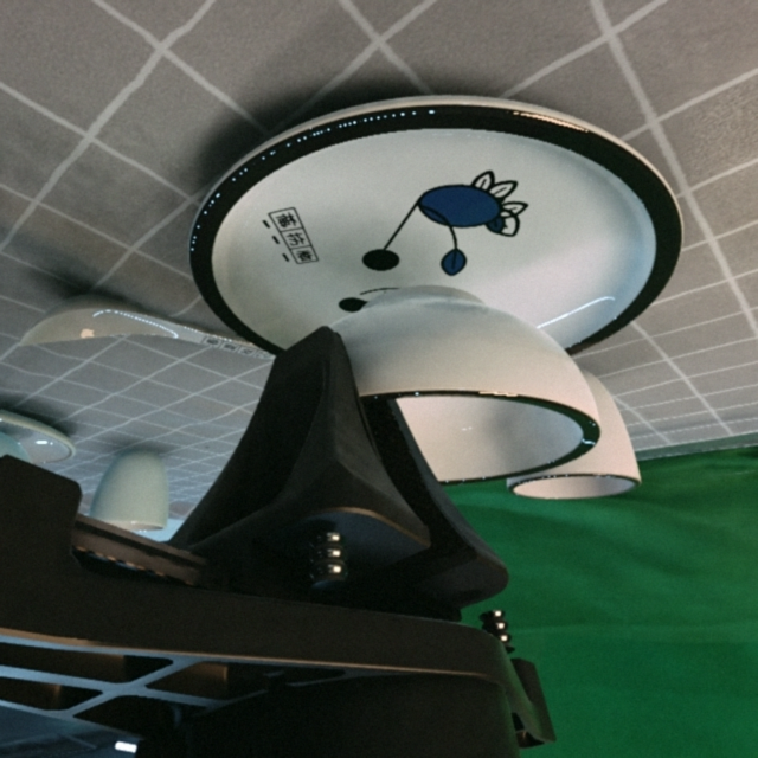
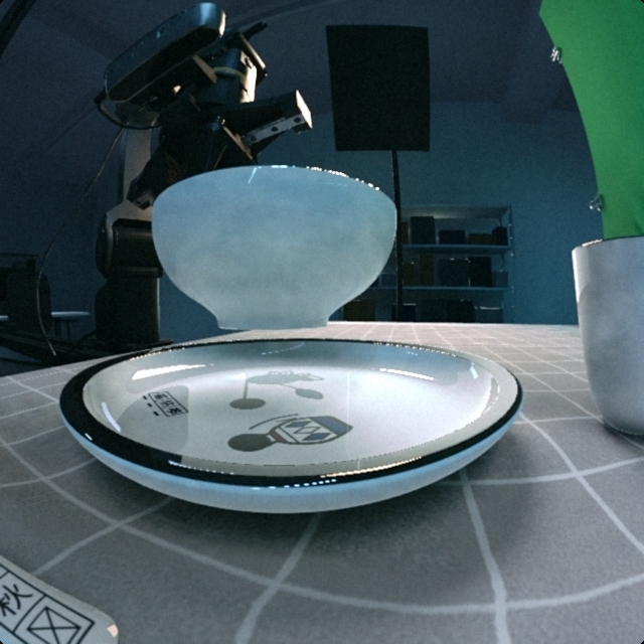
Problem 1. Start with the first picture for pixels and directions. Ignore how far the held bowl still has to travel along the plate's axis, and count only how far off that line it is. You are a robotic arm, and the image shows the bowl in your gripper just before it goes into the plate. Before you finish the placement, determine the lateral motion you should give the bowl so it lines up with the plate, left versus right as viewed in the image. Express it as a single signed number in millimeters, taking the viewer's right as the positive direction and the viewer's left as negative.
+0.9 mm
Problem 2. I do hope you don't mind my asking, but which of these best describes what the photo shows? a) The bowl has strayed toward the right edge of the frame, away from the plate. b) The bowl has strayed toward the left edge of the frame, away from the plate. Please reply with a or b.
b
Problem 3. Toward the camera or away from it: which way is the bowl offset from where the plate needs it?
Toward
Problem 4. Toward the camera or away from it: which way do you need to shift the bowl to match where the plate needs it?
Away
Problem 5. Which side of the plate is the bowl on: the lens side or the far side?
the lens side
